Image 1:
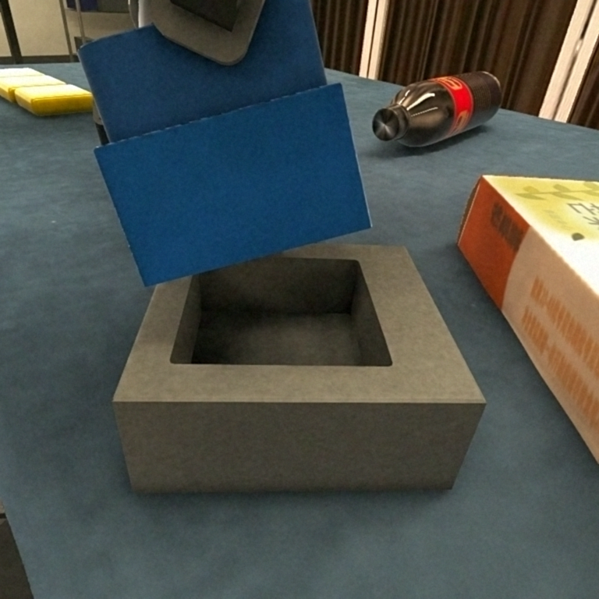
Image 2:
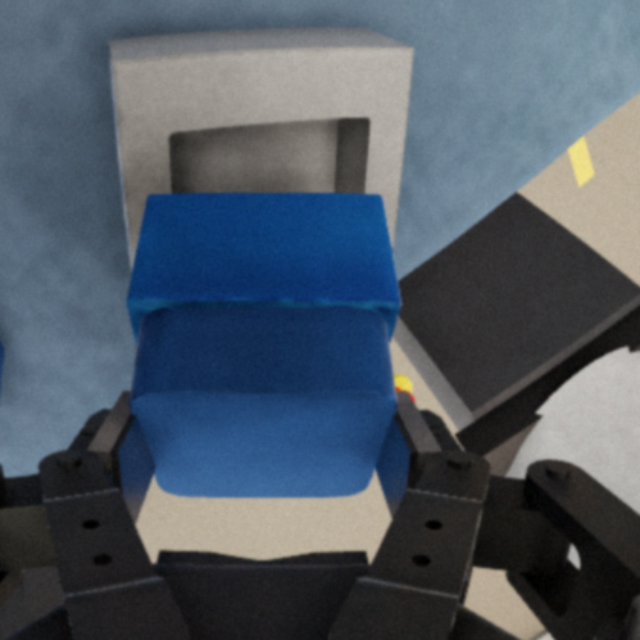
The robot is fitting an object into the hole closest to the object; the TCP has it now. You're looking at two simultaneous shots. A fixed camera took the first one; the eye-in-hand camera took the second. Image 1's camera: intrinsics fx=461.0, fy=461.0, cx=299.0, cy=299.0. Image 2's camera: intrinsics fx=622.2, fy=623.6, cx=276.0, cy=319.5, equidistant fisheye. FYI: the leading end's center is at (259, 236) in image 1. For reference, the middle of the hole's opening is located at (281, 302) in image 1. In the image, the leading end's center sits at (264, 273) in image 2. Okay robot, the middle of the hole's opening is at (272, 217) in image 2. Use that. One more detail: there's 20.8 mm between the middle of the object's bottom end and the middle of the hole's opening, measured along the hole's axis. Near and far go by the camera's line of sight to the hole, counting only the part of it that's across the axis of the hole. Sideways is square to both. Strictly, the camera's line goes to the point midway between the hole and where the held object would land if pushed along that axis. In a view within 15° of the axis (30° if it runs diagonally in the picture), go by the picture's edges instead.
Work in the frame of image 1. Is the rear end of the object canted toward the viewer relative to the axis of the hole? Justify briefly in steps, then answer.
If it were straight, the object would be seen about 64° from end-on
It's seen about 80° from end-on
Its rear end leans 80 - 64 = 16° away from the viewer, so its leading end points toward the viewer
=> no

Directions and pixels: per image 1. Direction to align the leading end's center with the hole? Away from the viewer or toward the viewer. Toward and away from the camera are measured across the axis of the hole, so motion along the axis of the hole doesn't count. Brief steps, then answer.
Image 1: leading end at (259, 236), hole at (281, 302)
Image 2: leading end at (264, 273), hole at (272, 217)
Let g be the gap along the axis, d the offset away from image 1's camera, and s the offset to the right in image 1
s ≈ -8.1 mm
In image 1 it looks 21.8 mm out along the axis: 0.83 g + 0.56 d + 0.02 s = 21.8
In image 2 it looks -11.3 mm across the axis (right is positive): -0.86 d + 0.51 s = -11.3
Solving: g = 20.8 mm, d = 8.3 mm
=> toward

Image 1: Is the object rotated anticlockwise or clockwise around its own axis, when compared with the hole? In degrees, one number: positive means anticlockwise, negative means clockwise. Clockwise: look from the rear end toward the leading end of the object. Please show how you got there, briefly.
Across its leading end, its midline runs from (167, 260) to (352, 211)
Matched to the hole, that would run from (167, 259) to (353, 211)
So it's rolled about 2° anticlockwise
=> +2

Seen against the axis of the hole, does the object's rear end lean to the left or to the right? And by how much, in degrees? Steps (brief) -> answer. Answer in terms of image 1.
Leading end at (259, 236)
50 mm back along its center line: (213, 75)
If it were straight, that would be at (262, 70)
The difference has a component of 51.8 px to the left
At about 3.52 px/mm, that's 51.8 / 3.52 = 14.7 mm
Its rear end leans asin(14.7 / 50) = 17° that way, so its leading end points to the right
=> 17° left

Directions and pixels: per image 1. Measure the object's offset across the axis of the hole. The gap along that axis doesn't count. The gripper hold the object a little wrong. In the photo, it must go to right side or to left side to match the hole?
Right side

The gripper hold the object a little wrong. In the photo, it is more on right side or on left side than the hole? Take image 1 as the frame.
Left side
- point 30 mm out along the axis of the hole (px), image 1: (285, 222)
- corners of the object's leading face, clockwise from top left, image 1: (183, 241), (338, 200), (373, 227), (142, 288)
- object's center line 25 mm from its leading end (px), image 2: (264, 340)
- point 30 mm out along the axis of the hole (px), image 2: (301, 261)
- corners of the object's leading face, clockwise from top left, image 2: (145, 193), (383, 194), (356, 337), (171, 336)
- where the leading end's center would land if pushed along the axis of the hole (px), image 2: (247, 242)
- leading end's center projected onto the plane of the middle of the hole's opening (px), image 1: (258, 288)
